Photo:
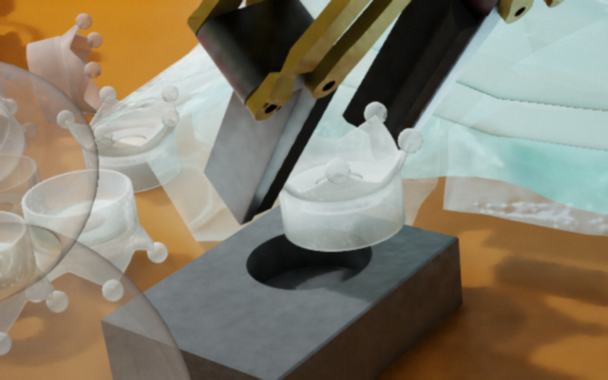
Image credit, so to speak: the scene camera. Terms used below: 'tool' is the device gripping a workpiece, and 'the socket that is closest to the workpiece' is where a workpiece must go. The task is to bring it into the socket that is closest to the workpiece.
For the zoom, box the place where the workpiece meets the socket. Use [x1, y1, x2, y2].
[140, 40, 480, 380]
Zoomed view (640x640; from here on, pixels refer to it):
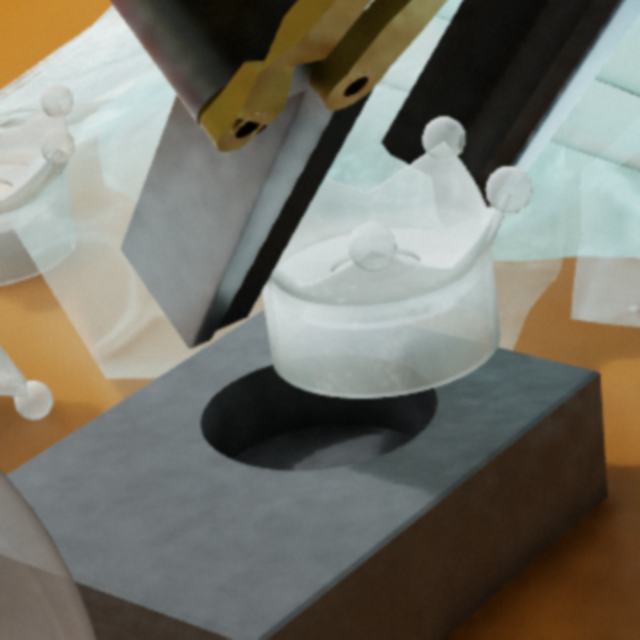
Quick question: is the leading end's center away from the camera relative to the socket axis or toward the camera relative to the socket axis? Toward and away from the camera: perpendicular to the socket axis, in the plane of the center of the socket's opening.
Away
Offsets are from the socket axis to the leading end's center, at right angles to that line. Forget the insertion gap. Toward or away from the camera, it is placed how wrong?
Too far away from the camera
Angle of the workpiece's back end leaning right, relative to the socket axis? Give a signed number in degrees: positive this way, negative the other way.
-1
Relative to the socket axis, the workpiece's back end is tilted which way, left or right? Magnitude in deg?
1 degree left
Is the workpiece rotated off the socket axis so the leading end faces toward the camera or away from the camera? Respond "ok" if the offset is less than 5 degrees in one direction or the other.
ok
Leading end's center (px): [386, 346]
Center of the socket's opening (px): [318, 410]
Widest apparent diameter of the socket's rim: 237 px
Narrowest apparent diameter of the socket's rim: 112 px
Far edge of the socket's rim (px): [314, 356]
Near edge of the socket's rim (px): [323, 469]
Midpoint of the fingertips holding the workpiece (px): [313, 232]
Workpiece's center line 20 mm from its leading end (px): [372, 237]
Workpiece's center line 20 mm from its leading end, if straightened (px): [374, 238]
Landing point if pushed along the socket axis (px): [389, 376]
